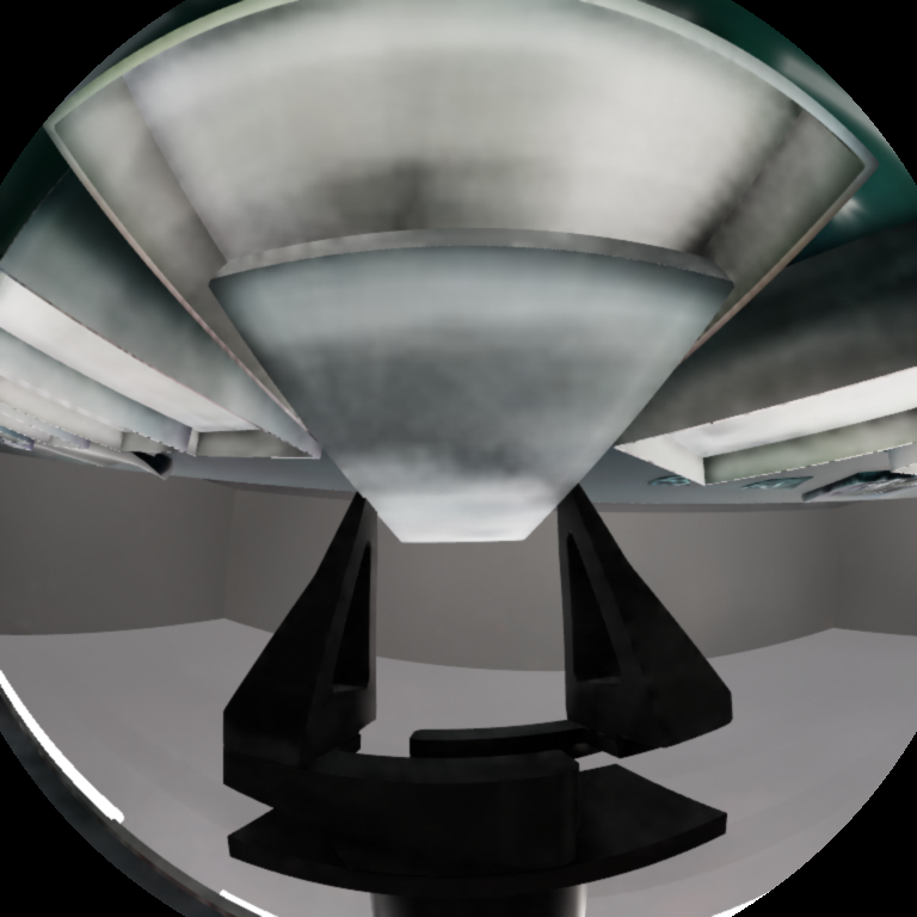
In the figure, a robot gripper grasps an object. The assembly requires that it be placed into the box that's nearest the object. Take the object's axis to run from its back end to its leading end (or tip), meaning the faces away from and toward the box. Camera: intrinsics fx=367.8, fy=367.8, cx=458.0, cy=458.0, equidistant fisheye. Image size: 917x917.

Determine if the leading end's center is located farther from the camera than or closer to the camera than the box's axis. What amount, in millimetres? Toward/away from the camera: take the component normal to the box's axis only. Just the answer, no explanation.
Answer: Farther, 16 mm

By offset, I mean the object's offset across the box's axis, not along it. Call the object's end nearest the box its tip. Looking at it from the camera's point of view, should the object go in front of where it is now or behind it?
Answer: front

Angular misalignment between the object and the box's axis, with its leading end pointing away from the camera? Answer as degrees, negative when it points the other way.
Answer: +8

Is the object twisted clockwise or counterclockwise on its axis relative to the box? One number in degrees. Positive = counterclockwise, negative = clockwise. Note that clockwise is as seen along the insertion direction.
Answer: +3

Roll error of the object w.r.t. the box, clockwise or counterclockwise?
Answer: Counterclockwise

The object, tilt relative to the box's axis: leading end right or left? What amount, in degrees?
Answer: Left, 5°

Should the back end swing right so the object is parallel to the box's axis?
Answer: No

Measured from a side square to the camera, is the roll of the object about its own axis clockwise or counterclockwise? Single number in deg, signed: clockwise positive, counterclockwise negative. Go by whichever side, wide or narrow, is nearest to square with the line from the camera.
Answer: +2

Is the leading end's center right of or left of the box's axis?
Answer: Right

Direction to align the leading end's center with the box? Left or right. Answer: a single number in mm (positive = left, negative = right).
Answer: +10

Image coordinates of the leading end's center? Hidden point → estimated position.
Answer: [467, 479]

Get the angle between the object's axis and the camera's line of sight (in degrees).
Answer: 71°

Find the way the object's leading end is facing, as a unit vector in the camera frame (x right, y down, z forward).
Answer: [-0.02, -0.92, 0.38]

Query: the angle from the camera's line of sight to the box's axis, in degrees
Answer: 64°

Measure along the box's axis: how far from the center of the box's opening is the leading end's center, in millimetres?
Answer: 23 mm

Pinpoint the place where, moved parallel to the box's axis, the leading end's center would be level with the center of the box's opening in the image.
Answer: [471, 406]
